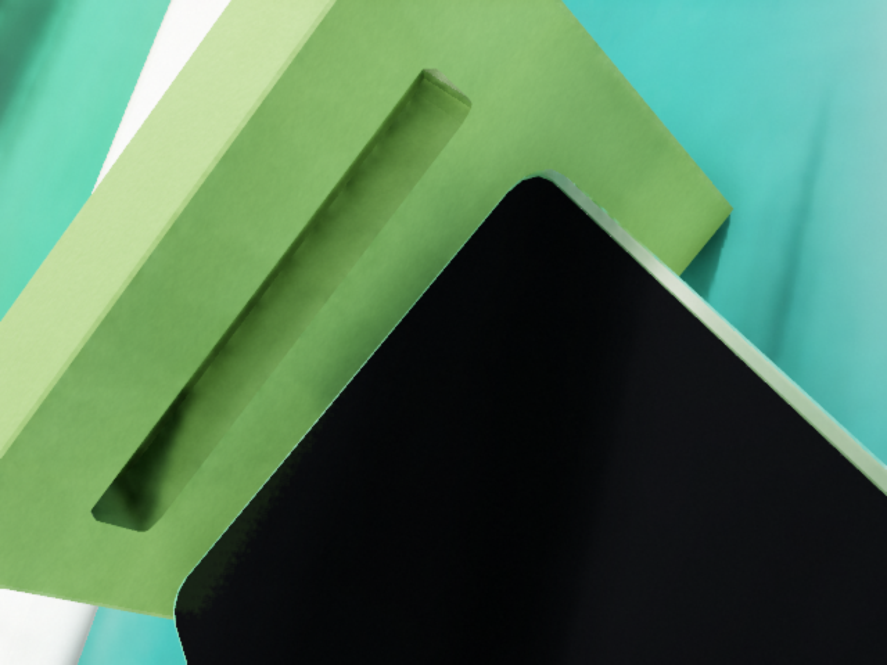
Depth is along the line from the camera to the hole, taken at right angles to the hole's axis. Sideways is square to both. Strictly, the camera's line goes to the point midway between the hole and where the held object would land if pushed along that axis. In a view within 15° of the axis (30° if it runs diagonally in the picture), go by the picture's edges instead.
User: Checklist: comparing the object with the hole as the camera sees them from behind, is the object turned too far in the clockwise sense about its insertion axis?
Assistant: No
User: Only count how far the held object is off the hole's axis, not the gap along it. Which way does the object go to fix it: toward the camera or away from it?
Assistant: Toward the camera, 1 mm.
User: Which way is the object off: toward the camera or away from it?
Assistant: Away from the camera, 1 mm.
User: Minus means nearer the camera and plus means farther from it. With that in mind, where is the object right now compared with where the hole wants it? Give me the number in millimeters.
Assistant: +1 mm
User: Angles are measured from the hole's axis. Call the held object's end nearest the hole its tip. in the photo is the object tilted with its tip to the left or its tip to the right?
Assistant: right
